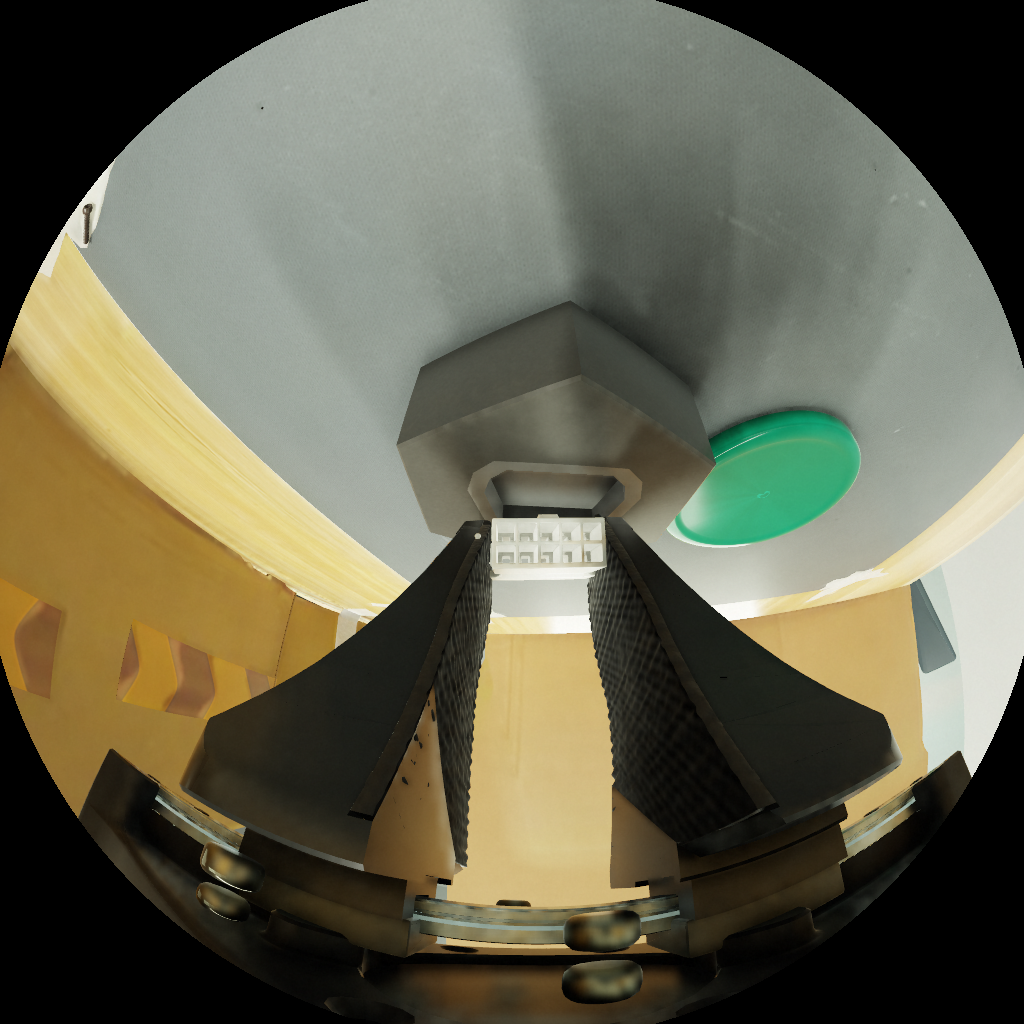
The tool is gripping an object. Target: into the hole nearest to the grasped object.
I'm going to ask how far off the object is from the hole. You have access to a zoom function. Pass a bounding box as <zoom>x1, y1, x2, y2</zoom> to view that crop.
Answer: <zoom>400, 330, 730, 660</zoom>
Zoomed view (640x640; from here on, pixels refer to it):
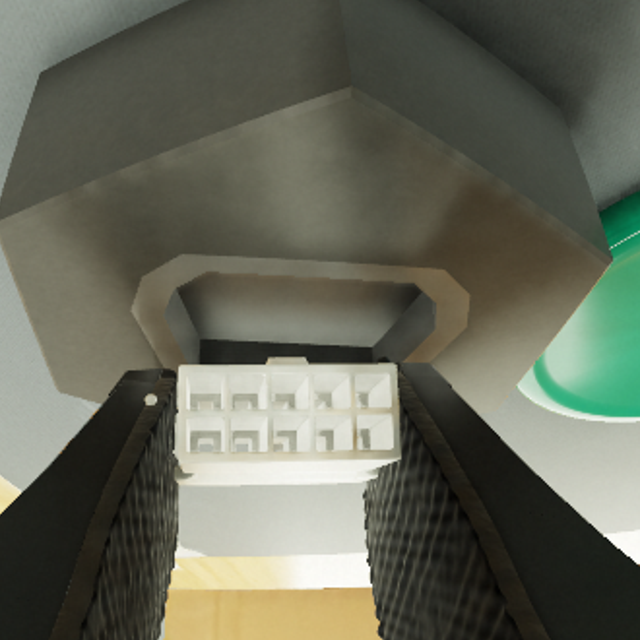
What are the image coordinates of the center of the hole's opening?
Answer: x=298, y=337
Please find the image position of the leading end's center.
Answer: x=277, y=377
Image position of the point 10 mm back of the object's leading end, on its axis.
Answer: x=279, y=463
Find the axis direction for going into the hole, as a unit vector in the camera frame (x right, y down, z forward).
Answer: [0.04, -0.87, 0.49]
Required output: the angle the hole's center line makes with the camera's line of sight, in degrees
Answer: 60
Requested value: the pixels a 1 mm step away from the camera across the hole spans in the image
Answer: 3.9
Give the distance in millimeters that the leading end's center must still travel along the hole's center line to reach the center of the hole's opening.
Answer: 8.8 mm
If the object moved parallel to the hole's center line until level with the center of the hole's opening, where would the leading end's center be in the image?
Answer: x=277, y=313
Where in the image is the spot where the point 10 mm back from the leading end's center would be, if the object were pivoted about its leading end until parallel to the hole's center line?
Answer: x=277, y=458
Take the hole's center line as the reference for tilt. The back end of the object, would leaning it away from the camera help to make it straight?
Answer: No
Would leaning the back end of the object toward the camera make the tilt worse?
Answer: No
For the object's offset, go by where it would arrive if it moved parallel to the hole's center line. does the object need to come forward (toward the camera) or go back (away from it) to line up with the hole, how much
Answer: back, 5.9 mm
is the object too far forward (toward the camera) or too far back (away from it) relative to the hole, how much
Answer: too far forward, 5.9 mm
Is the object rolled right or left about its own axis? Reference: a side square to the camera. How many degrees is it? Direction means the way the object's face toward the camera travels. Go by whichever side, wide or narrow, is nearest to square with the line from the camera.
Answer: 6 degrees right
